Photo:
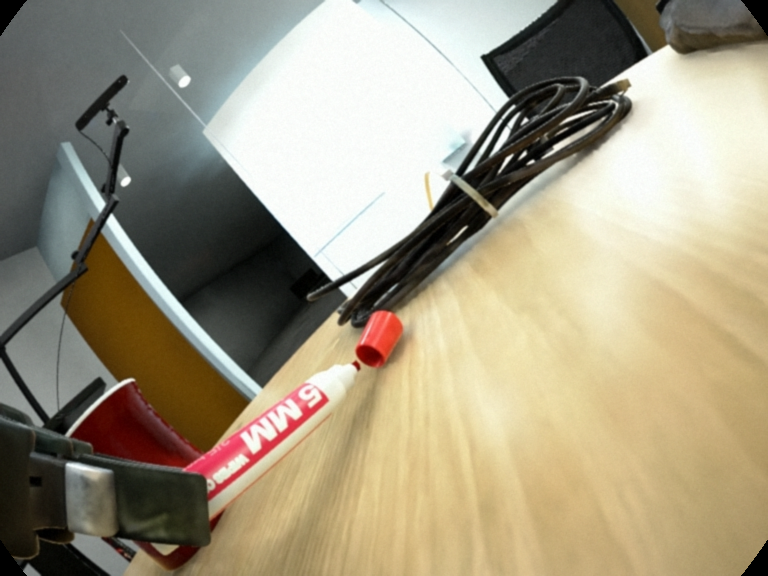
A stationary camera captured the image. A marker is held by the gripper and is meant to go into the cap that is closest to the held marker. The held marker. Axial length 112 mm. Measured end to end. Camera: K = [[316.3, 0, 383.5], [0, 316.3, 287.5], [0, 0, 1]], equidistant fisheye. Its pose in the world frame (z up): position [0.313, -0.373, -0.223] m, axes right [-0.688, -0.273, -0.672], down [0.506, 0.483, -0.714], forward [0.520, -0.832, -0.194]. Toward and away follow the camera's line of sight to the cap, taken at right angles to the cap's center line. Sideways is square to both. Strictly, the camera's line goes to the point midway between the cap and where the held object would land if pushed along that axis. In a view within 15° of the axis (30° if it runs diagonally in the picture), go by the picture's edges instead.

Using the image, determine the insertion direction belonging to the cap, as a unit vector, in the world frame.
[-0.11, -0.99, 0.00]

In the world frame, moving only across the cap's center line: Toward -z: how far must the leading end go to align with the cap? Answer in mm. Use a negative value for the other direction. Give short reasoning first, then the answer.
Move to the right ≈ 3.0 mm, along [-0.38, 0.04, -0.92]
Move further from the camera ≈ -3.1 mm, along [0.92, -0.10, -0.38]
z: 3.0 × -0.92 + -3.1 × -0.38 = -1.6 mm
Final answer: 1.6

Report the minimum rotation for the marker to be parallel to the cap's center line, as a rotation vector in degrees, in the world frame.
[-15, 2, 0]

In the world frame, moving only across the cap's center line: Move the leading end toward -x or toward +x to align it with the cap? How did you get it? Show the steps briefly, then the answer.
Move to the right ≈ 3.0 mm, along [-0.38, 0.04, -0.92]
Move further from the camera ≈ -3.1 mm, along [0.92, -0.10, -0.38]
x: 3.0 × -0.38 + -3.1 × 0.92 = -4.0 mm
Final answer: -x

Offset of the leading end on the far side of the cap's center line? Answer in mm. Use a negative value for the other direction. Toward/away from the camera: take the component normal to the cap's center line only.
3.1

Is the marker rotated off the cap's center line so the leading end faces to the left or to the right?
Right

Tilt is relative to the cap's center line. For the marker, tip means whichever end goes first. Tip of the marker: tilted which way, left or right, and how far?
14° to the right

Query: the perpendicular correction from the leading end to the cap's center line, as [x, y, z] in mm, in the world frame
[-4.0, 0.4, -1.5]

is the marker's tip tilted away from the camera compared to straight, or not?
yes

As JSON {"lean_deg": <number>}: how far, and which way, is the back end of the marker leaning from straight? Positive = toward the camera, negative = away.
{"lean_deg": 6}

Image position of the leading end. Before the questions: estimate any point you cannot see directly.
(358,362)

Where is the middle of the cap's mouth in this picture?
(369,356)

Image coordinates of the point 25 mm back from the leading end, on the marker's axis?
(323,392)

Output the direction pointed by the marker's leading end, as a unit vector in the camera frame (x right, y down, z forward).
[0.52, -0.32, 0.79]

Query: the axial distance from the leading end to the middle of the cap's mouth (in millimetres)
4.0

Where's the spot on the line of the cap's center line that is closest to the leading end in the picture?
(366,362)

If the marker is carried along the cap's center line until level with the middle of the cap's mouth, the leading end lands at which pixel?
(362,356)
